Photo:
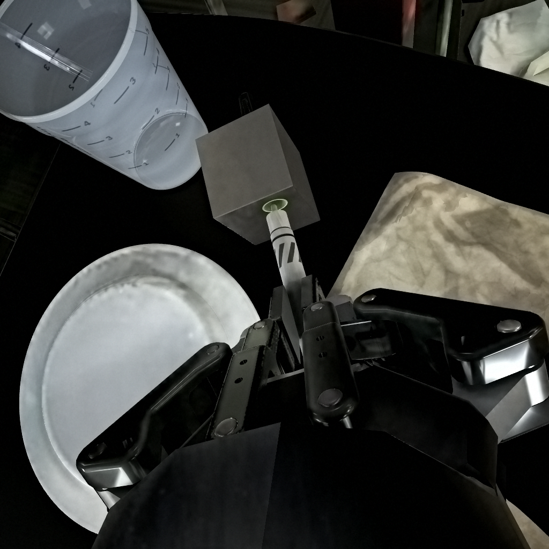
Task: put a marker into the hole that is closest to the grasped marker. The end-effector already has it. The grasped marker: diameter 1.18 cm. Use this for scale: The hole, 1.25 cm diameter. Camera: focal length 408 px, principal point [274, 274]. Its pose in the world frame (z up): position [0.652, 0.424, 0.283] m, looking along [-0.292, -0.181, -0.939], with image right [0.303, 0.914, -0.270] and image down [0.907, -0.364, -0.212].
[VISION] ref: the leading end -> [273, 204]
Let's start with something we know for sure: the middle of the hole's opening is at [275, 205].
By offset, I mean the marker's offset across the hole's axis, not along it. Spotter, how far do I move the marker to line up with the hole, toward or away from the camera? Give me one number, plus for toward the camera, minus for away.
-6.1 mm
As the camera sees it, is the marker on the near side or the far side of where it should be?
the near side
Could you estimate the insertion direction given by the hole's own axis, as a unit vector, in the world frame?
[-1.00, 0.06, 0.00]
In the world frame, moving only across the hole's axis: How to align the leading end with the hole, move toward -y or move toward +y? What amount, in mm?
-y, 0.2 mm
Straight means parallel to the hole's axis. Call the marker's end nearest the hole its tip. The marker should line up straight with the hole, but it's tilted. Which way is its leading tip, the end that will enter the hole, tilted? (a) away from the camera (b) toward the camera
a
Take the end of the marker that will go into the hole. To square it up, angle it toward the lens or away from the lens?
Toward the lens
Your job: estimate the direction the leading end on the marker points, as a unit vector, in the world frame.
[-0.99, 0.04, -0.14]
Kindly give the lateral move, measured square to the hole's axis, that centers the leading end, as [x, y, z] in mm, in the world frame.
[0.0, -0.2, -6.2]
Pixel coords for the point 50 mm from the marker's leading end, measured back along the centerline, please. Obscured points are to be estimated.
[297, 288]
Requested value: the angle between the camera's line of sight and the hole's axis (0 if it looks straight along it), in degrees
64 degrees
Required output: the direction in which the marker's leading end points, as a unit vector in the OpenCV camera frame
[-0.23, -0.88, 0.41]
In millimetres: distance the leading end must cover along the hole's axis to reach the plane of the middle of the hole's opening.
2.1 mm
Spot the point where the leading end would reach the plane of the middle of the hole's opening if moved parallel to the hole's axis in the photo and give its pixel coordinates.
[272, 201]
